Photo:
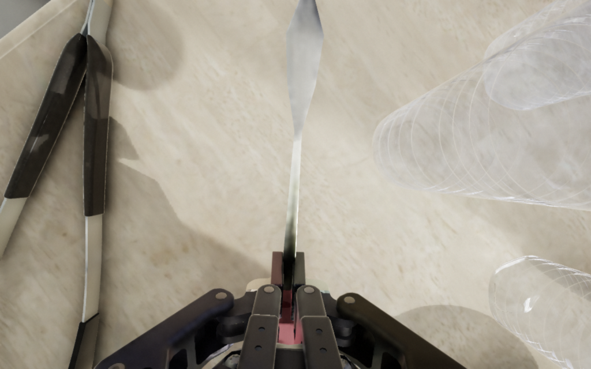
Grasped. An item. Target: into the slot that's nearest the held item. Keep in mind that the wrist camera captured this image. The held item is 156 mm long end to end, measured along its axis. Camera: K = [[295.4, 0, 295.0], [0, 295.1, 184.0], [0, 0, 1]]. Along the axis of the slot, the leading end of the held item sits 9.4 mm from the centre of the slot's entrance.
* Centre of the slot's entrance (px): x=282, y=304
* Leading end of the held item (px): x=287, y=289
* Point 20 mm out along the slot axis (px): x=284, y=276
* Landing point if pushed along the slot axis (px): x=286, y=302
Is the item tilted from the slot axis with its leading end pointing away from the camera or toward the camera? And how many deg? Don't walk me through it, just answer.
Toward, 6 deg
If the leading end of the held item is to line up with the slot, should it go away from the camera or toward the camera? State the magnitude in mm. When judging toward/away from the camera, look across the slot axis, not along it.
Toward, 1.6 mm
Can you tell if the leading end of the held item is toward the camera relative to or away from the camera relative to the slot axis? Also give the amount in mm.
Away, 1.6 mm
